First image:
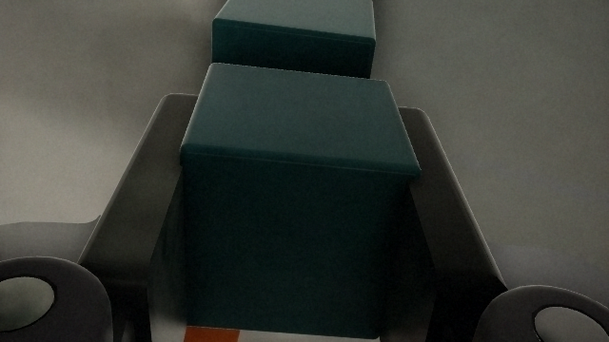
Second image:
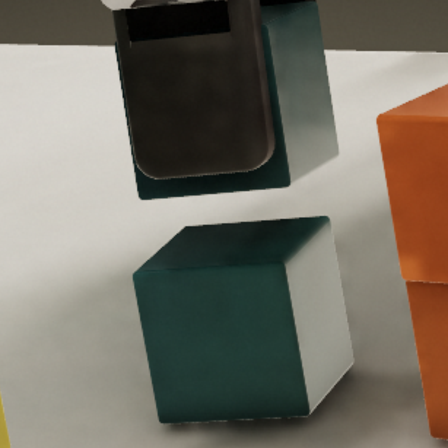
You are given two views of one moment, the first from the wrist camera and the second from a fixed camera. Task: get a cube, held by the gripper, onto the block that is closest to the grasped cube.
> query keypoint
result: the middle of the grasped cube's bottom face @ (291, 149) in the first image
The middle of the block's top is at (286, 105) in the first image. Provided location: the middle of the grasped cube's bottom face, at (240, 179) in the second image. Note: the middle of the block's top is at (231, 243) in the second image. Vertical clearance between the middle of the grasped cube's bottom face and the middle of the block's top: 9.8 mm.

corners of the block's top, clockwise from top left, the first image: (210, 17), (378, 39), (353, 181), (207, 162)
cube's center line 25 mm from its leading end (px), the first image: (290, 253)
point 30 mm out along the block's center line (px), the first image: (260, 208)
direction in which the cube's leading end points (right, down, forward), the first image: [-0.02, -0.51, 0.86]
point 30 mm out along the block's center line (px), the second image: (199, 60)
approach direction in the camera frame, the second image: [0.17, 0.95, 0.25]
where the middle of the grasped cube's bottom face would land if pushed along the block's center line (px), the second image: (250, 238)
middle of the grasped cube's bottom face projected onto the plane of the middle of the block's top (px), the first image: (296, 121)
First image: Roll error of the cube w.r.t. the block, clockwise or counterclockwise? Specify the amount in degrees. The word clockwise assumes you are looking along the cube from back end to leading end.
clockwise, 1 deg
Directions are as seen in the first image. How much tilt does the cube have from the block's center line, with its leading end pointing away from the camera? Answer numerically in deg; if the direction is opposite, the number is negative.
1
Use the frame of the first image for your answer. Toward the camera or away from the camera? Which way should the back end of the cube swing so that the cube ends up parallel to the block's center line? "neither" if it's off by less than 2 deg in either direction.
neither
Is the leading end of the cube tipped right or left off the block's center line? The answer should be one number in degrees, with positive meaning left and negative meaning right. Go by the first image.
5
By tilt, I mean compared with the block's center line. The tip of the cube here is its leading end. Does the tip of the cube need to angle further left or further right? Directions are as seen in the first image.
Further right
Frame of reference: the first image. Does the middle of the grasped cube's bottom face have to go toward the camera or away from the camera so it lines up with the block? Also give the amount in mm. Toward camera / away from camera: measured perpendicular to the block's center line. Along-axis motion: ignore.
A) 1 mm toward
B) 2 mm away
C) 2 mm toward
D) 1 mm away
C
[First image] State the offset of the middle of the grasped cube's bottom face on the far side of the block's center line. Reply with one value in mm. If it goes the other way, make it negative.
2
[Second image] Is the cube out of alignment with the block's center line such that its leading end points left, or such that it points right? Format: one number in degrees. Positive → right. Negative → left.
-1
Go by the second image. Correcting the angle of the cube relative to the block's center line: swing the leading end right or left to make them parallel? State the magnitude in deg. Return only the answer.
right, 1 deg
